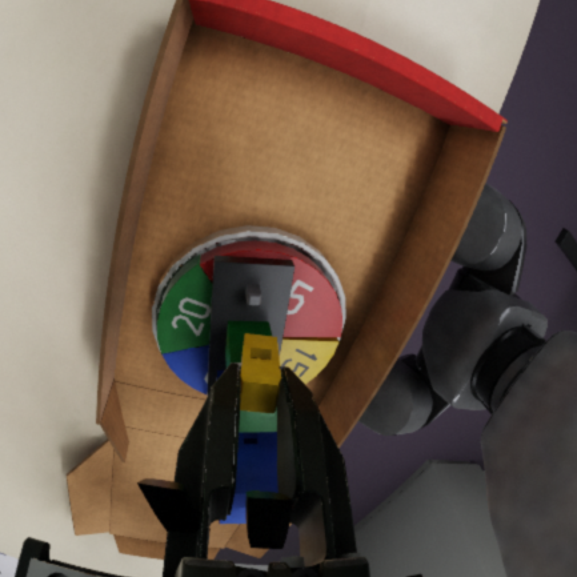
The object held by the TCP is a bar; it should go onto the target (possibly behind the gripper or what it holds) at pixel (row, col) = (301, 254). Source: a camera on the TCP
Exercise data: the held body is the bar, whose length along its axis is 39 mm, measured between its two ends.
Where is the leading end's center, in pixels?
[258, 349]
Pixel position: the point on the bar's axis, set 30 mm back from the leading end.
[258, 385]
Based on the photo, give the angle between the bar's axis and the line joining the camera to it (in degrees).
25°
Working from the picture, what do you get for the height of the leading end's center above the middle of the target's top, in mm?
24.2 mm
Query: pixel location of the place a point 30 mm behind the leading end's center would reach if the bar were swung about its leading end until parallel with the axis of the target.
[267, 398]
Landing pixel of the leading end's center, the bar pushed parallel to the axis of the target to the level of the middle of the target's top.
[253, 319]
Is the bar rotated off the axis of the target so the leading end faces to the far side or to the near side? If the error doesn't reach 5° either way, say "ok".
far side
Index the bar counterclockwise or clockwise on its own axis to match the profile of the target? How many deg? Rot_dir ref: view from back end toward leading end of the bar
counterclockwise, 2°
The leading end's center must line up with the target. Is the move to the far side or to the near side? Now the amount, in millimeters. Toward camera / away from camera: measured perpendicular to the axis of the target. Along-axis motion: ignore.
near side, 10.2 mm
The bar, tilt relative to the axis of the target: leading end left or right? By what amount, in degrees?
right, 4°
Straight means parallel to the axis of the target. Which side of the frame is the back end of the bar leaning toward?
Left
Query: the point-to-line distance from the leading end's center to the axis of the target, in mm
10.4 mm
